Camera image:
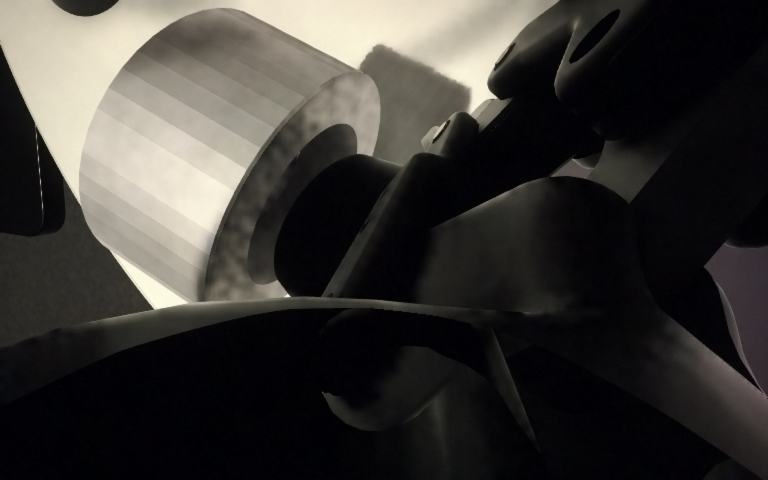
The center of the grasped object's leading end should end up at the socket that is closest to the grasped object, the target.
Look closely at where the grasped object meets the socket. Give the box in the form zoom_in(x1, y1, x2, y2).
zoom_in(110, 10, 460, 360)
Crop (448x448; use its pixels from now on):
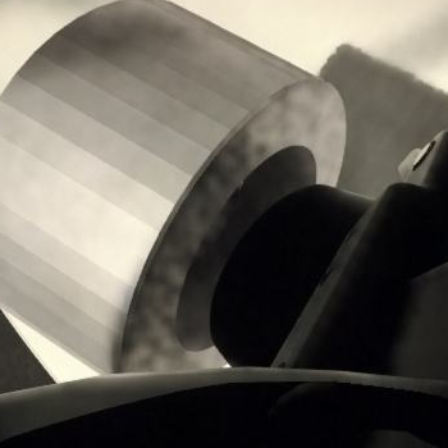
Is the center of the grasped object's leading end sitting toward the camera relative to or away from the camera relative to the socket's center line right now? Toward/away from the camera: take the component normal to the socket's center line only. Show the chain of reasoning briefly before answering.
Leading end at (280, 272), socket at (253, 252)
Gap along the axis ≈ 9.8 mm
Pushed straight in, it lands at (247, 252)
Its miss has a component of 5.0 px toward the camera
Scale that way ≈ 1.46 px/mm
Offset = 5.0 / 1.46 = 3.4 mm
So: Toward
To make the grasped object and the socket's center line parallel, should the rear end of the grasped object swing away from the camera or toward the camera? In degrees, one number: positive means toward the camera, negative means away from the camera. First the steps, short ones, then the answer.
Leading end at (280, 272)
10 mm back along its center line: (312, 293)
If it were straight, that would be at (315, 292)
The difference has a component of 1.9 px toward the camera
At about 1.0 px/mm, that's 1.9 / 1.0 = 1.9 mm
Its rear end leans asin(1.9 / 10) = 11° that way, so its leading end points away from the camera
So: -11
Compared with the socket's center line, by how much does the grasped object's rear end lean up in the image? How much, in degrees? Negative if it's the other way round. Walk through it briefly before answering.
Leading end at (280, 272)
10 mm back along its center line: (312, 293)
If it were straight, that would be at (315, 292)
The difference has a component of 2.1 px down in the image
At about 4.25 px/mm, that's 2.1 / 4.25 = 0.5 mm
Its rear end leans asin(0.5 / 10) = 3° that way, so its leading end points up in the image
So: -3
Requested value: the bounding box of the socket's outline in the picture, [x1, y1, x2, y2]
[176, 145, 316, 351]
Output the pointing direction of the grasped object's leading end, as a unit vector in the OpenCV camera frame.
[-0.78, -0.51, 0.36]
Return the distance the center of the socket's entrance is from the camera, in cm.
15.3 cm
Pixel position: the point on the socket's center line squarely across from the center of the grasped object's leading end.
(286, 271)
